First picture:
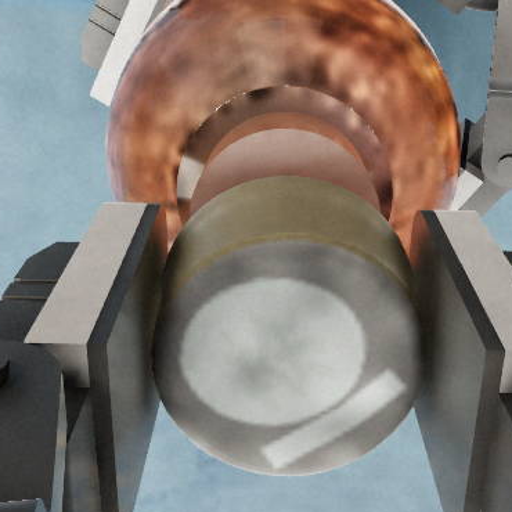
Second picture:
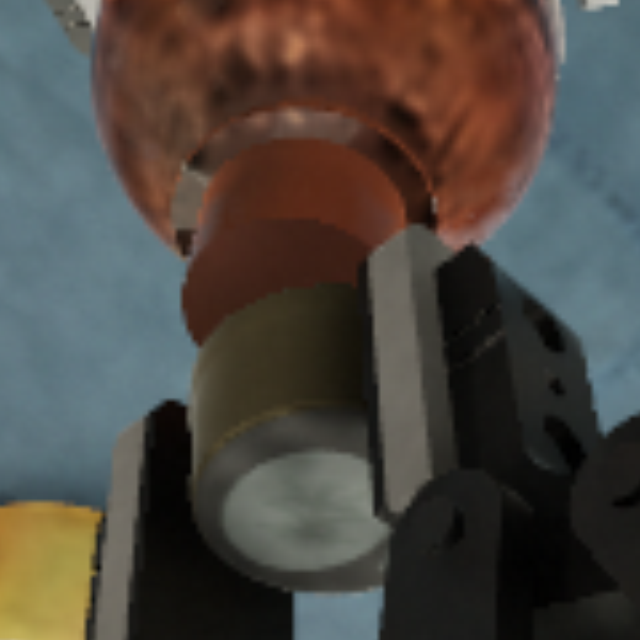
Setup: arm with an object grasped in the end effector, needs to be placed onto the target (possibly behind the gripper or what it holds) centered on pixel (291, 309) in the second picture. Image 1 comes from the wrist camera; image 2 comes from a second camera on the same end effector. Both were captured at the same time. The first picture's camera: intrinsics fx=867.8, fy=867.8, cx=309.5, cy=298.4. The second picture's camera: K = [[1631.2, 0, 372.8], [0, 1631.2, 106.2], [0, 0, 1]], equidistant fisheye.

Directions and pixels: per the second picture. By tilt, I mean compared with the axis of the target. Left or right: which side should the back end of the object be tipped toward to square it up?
Left

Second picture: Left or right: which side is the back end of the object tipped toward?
Right

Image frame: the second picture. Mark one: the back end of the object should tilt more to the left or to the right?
left

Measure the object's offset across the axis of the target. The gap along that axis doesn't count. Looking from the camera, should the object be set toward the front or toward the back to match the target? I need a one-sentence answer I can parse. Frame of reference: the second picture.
It should be set toward the front.

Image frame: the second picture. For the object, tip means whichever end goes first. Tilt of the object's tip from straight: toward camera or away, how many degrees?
Toward, 4°

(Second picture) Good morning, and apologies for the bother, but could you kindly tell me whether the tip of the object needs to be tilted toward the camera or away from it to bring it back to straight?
Away

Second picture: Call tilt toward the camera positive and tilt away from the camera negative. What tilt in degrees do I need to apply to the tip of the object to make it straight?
-4°

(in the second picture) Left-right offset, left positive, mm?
-5 mm

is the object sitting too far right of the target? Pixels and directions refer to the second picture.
yes
